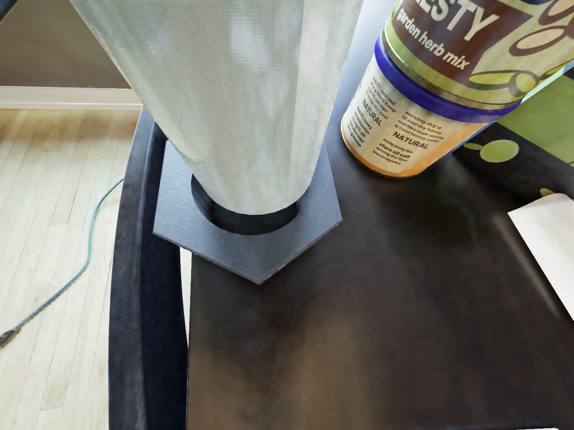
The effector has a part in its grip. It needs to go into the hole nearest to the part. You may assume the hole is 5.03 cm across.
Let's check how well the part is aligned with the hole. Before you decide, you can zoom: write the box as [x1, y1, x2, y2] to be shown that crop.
[70, 0, 400, 330]
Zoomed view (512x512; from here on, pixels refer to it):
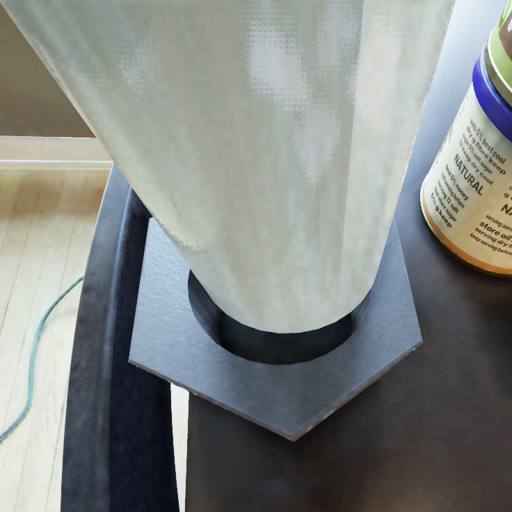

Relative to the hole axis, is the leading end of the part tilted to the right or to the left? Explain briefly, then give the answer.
Leading end at [290, 252]
30 mm back along its center line: [273, 145]
If it were straight, that would be at [287, 150]
The difference has a component of 13.5 px to the left
At about 5.59 px/mm, that's 13.5 / 5.59 = 2.4 mm
Its rear end leans asin(2.4 / 30) = 5° that way, so its leading end points to the right
=> right

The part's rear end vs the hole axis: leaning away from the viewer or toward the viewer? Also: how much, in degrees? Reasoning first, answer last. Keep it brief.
If it were straight, the part would be seen about 37° from end-on
It's seen about 39° from end-on
Its rear end leans 39 - 37 = 2° away from the viewer, so its leading end points toward the viewer
=> 2° away

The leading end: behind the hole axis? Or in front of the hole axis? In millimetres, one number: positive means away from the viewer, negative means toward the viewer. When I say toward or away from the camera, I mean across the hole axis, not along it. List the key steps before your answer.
Leading end at [290, 252], hole at [283, 278]
Gap along the axis ≈ 3.9 mm
Pushed straight in, it lands at [291, 260]
Its miss has a component of 17.1 px away from the viewer
Scale that way ≈ 2.99 px/mm
Offset = 17.1 / 2.99 = 5.7 mm
=> 5.7

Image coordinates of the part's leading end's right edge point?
[377, 246]

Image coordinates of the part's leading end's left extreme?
[199, 258]

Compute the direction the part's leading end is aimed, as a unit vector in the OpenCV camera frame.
[-0.04, 0.39, 0.92]
